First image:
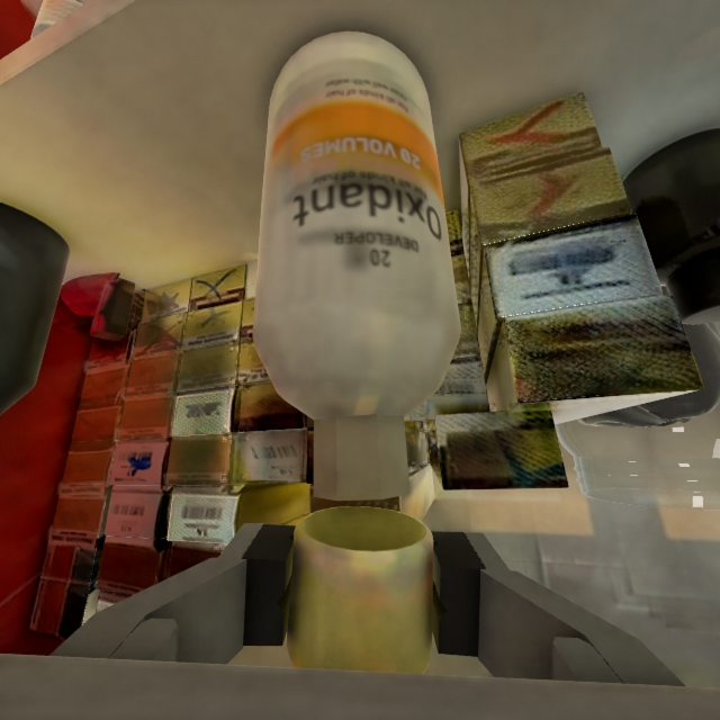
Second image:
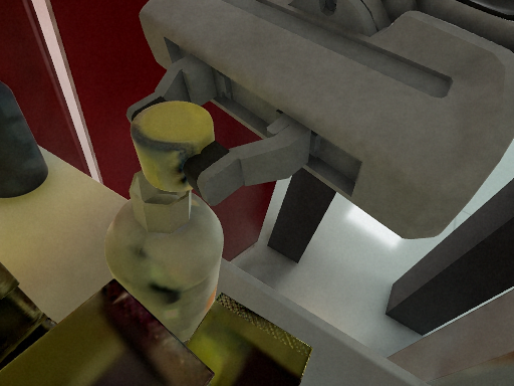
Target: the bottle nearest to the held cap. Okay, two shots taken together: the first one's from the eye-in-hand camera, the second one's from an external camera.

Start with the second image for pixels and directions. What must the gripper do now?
Tilt the held cap's back end 7° right, pivoting on its leading end. Move the held cap 9.3 mm left and 5.5 mm towards the camera. Then slide it straight on.
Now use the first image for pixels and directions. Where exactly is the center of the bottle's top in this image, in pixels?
(362, 492)
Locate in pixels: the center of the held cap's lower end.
(363, 524)
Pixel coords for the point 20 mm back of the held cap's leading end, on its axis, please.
(360, 615)
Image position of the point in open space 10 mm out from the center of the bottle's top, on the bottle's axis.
(364, 531)
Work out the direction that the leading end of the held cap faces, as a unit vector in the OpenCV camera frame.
[0.04, -0.98, 0.18]
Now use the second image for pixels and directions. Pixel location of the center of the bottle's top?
(161, 184)
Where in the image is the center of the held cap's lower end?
(181, 166)
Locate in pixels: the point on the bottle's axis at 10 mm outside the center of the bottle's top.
(160, 169)
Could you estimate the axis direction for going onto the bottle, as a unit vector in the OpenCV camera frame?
[-0.16, 0.65, 0.74]
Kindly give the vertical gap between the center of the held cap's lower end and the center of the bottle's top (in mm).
5.9 mm
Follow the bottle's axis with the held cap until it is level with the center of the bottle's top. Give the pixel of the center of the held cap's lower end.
(181, 175)
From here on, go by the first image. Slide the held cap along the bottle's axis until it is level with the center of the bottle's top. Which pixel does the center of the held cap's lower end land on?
(362, 498)
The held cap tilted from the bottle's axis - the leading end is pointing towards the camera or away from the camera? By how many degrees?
towards, 6°
